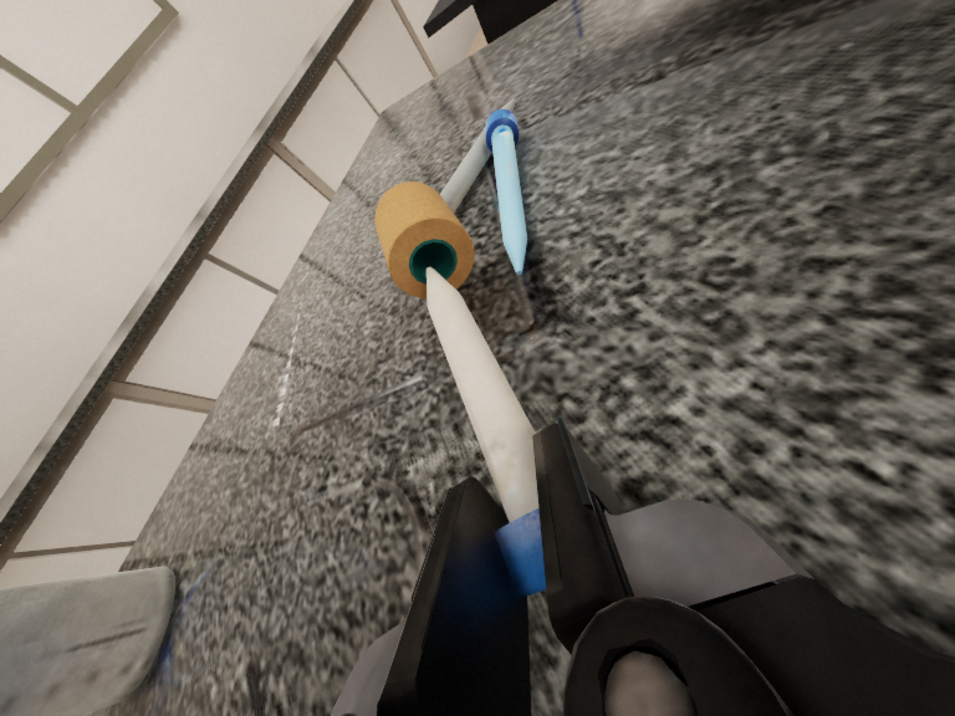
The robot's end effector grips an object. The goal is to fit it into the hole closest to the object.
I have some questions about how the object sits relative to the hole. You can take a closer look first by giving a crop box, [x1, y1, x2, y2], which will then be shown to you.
[350, 210, 500, 360]
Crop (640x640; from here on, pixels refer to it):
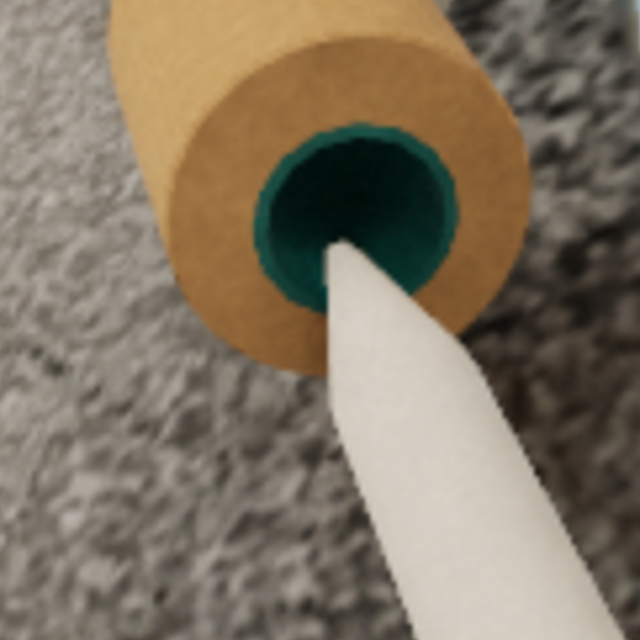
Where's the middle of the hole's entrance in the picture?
(358, 226)
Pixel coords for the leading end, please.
(341, 254)
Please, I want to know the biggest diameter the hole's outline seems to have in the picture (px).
182
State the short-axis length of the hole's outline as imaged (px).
160
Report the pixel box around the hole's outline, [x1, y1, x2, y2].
[266, 137, 446, 305]
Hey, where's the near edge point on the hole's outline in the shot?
(321, 146)
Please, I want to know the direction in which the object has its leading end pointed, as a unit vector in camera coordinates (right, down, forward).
[-0.35, -0.74, 0.57]
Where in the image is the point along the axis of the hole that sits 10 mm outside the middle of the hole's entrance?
(386, 282)
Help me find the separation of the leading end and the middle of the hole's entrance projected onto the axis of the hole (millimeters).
2.9
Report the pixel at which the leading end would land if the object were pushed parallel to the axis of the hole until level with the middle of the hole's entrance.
(333, 238)
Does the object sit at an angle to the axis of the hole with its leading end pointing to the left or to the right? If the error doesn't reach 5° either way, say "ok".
ok
